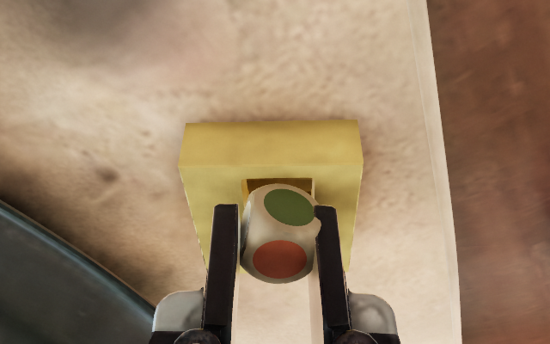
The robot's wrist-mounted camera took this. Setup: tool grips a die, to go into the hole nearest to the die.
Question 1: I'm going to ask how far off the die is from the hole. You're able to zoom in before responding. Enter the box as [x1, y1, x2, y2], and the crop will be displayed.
[220, 150, 370, 300]
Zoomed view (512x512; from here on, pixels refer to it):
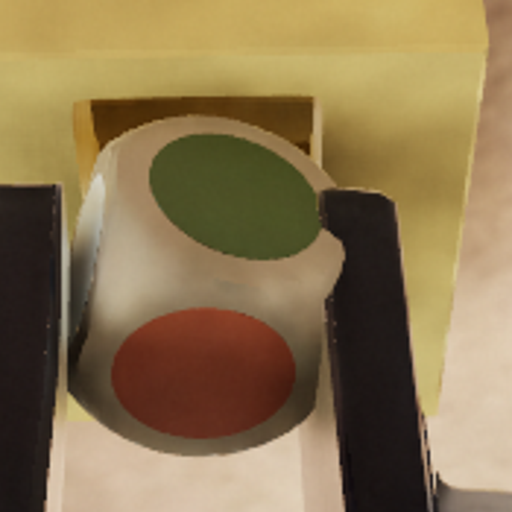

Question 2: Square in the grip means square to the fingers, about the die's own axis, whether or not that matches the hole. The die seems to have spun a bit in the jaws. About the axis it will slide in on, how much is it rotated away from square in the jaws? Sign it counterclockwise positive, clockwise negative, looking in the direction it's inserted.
-14°

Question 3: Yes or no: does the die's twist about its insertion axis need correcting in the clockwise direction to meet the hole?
No

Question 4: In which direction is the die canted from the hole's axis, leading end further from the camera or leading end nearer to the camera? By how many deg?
12° further

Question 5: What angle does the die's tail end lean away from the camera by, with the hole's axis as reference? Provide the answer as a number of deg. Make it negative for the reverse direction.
-12

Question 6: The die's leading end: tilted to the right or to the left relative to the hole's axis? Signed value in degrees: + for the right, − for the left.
-1

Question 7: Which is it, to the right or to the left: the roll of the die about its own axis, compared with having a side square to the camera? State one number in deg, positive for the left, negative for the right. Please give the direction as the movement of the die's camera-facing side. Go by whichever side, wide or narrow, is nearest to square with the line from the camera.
-17

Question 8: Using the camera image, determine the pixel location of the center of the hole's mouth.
[199, 175]

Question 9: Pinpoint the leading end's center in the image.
[198, 202]

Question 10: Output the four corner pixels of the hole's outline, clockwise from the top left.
[68, 98], [323, 94], [318, 245], [89, 248]

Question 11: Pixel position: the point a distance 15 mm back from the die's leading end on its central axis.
[201, 319]

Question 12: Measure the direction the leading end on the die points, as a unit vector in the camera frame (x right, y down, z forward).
[-0.01, -0.59, 0.81]

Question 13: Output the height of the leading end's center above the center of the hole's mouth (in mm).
3.1

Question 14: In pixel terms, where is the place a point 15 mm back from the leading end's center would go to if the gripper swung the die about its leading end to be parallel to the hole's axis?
[196, 343]

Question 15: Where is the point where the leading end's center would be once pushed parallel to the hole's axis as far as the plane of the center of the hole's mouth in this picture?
[198, 175]
